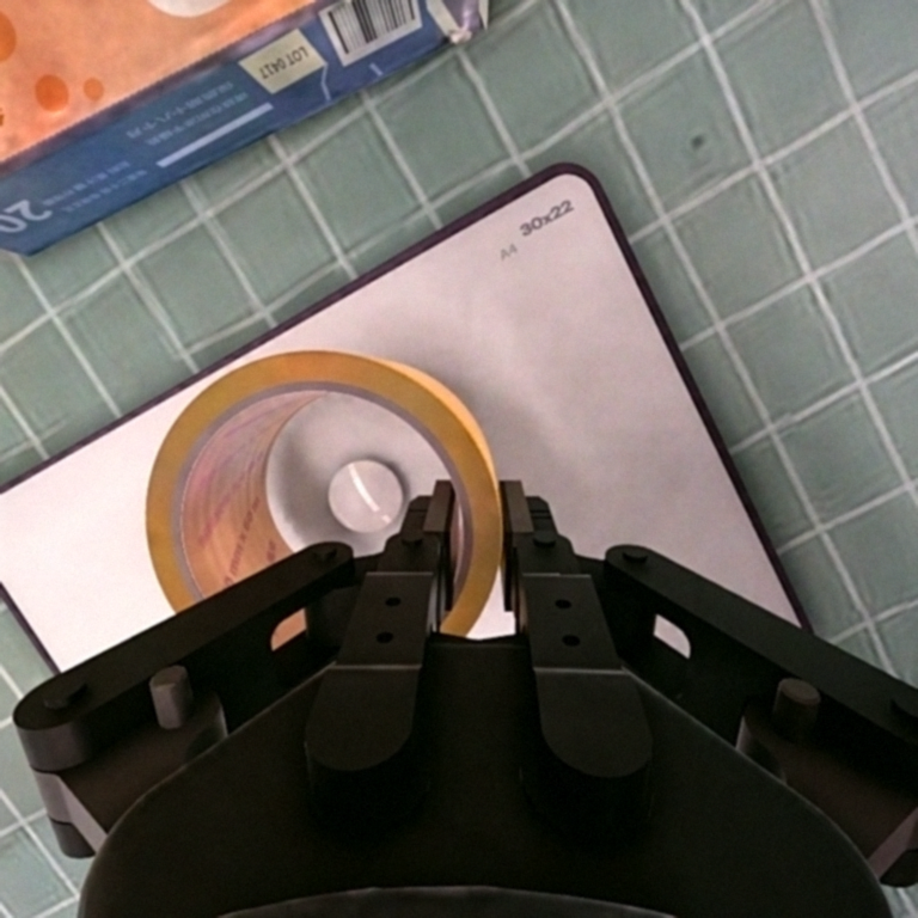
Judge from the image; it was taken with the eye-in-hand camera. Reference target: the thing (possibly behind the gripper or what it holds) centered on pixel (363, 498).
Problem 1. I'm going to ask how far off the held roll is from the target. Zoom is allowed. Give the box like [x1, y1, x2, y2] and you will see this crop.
[170, 300, 540, 670]
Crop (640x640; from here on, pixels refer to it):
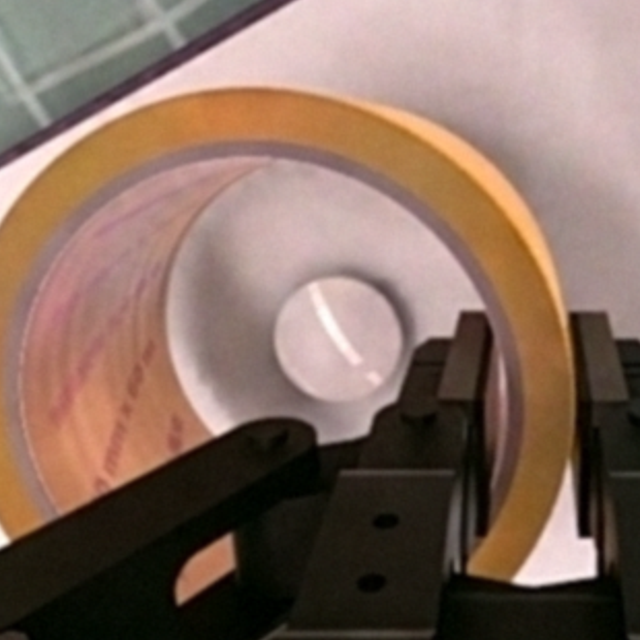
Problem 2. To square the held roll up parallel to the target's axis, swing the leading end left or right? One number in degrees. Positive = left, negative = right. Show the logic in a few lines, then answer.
Leading end at [339, 326]
50 mm back along its center line: [272, 394]
If it were straight, that would be at [272, 390]
The difference has a component of 0.1 px right
At about 6.26 px/mm, that's 0.1 / 6.26 = 0.0 mm
Its back end leans asin(0.0 / 50) = 0° that way
So: 0
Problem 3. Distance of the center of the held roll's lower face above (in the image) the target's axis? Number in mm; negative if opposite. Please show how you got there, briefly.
Leading end at [339, 326], target at [334, 342]
Gap along the axis ≈ 9.8 mm
Pushed straight on, it lands at [348, 317]
Its miss has a component of 24.8 px up in the image
Scale that way ≈ 4.37 px/mm
Offset = 24.8 / 4.37 = 5.7 mm
So: 5.7
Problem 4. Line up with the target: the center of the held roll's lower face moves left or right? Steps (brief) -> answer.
Leading end at [339, 326], target at [334, 342]
Gap along the axis ≈ 9.8 mm
Pushed straight on, it lands at [348, 317]
Its miss has a component of 15.0 px right
Scale that way ≈ 4.42 px/mm
Offset = 15.0 / 4.42 = 3.4 mm
So: Left
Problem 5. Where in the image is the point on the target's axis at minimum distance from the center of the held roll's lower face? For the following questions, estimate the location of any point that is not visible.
[324, 352]
